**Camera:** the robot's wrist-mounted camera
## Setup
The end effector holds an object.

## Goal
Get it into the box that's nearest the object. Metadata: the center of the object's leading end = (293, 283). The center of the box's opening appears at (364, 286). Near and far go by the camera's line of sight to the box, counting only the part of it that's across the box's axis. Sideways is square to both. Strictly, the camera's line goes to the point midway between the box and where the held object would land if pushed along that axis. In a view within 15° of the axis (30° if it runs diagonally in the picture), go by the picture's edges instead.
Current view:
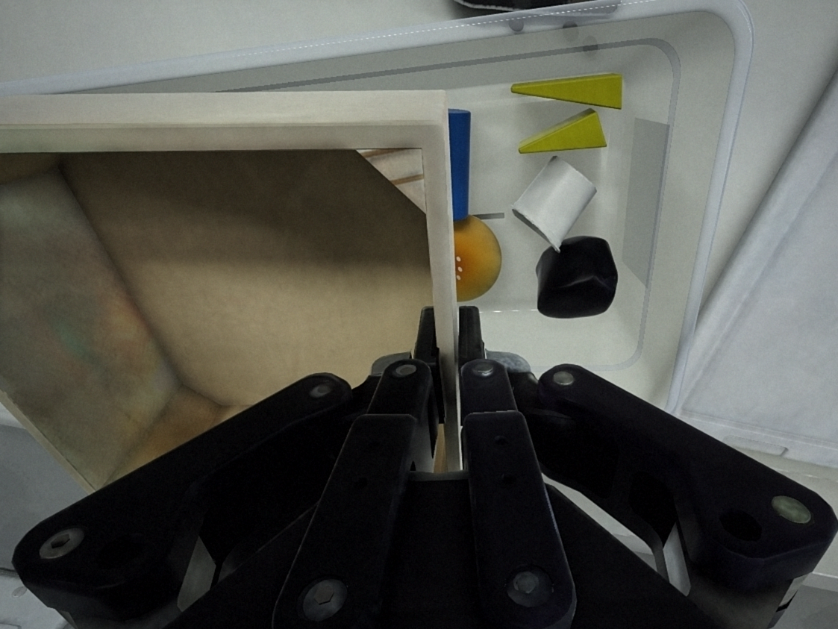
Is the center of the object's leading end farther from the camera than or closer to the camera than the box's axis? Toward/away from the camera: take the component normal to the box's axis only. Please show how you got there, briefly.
Leading end at (293, 283), box at (364, 286)
Gap along the axis ≈ 43.7 mm
Pushed straight in, it lands at (334, 246)
Its miss has a component of 10.7 px closer to the camera
Scale that way ≈ 1.7 px/mm
Offset = 10.7 / 1.7 = 6.3 mm
Final answer: Closer

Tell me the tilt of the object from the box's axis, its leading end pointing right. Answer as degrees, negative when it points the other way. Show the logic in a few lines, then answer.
Leading end at (293, 283)
50 mm back along its center line: (246, 359)
If it were straight, that would be at (219, 351)
The difference has a component of 25.5 px right
At about 3.53 px/mm, that's 25.5 / 3.53 = 7.2 mm
Its tail end leans asin(7.2 / 50) = 8° that way, so its leading end points left
Final answer: -8

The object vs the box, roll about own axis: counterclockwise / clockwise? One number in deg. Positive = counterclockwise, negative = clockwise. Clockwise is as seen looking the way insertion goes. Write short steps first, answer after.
Across its leading end, its midline runs from (127, 287) to (456, 279)
Matched to the box, that would run from (136, 301) to (455, 265)
So it's rolled about 5° clockwise
Final answer: -5

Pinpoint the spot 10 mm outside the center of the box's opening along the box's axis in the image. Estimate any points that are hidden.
(357, 295)

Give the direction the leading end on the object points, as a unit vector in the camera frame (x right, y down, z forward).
[-0.04, -0.61, 0.79]
